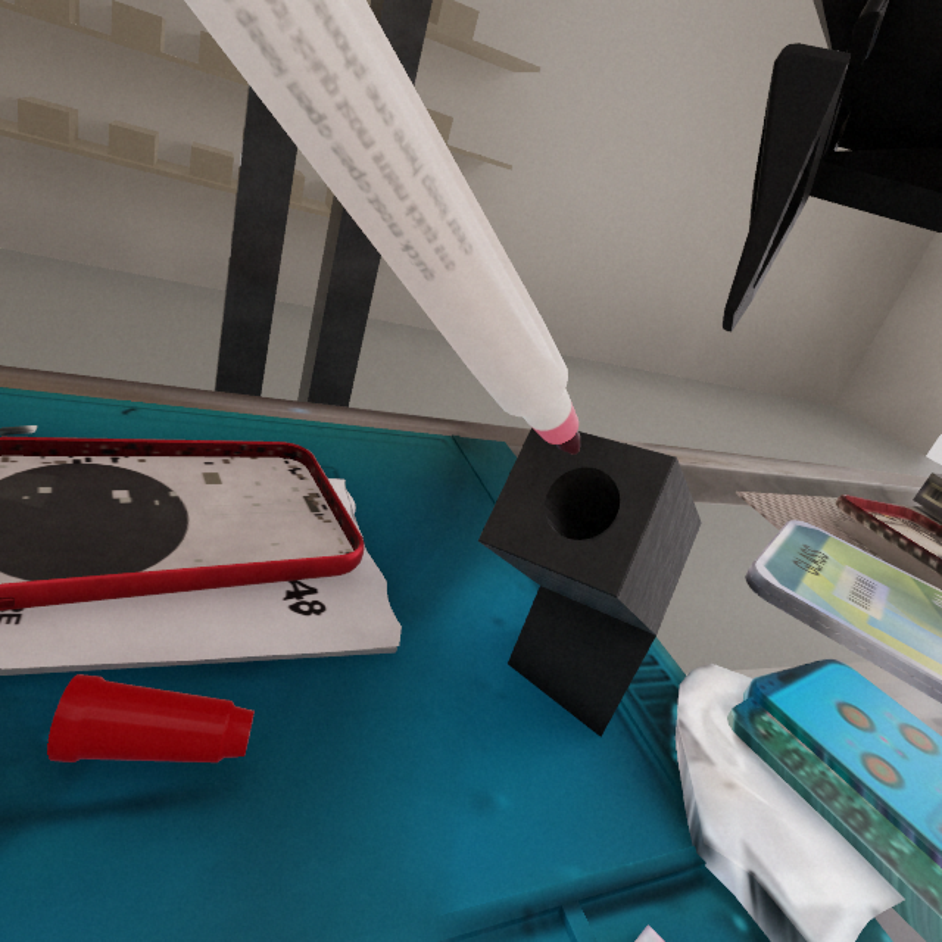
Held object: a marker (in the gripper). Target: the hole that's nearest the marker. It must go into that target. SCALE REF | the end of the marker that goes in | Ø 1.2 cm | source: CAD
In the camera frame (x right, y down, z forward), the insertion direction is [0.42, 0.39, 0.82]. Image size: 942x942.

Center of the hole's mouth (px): (581, 502)
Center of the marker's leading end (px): (575, 450)
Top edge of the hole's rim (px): (578, 467)
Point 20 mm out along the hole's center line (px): (550, 464)
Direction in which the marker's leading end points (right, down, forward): [0.44, 0.44, 0.78]
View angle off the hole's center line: 26.0 degrees
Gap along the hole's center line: 20 mm
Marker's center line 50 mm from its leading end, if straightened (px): (449, 269)
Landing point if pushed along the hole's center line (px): (603, 492)
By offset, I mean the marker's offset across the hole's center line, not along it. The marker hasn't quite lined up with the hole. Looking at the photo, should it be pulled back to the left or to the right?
It should be pulled back to the left.
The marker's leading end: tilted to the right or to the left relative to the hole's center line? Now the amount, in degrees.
Right, 1.2 degrees
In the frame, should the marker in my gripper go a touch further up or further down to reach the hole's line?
down
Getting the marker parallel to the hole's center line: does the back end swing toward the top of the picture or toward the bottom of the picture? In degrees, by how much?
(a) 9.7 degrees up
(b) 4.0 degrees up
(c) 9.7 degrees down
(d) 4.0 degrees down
d
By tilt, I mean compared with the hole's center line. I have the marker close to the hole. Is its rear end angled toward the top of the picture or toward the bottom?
Top
